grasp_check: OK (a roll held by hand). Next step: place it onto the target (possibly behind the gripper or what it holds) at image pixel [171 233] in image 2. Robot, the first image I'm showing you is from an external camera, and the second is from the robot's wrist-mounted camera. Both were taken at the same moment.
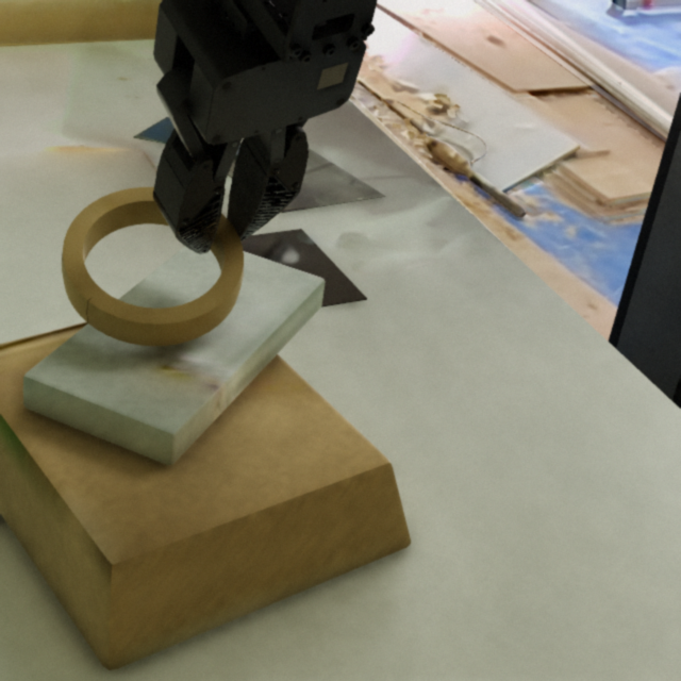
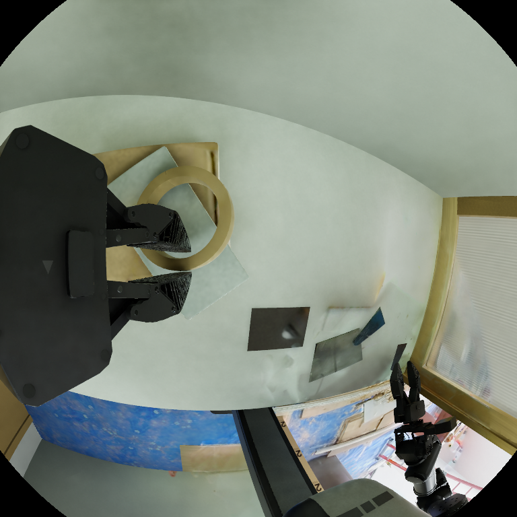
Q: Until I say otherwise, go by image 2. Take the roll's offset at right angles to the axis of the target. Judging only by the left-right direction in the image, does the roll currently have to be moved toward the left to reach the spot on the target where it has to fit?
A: Yes
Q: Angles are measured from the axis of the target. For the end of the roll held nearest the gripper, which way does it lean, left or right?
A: left
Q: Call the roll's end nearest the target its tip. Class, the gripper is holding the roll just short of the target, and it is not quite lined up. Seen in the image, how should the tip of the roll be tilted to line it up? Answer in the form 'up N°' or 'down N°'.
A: up 8°
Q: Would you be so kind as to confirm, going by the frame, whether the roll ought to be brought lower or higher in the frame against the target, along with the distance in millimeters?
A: Lower, 14 mm
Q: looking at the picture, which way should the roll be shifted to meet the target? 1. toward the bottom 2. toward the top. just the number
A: 1
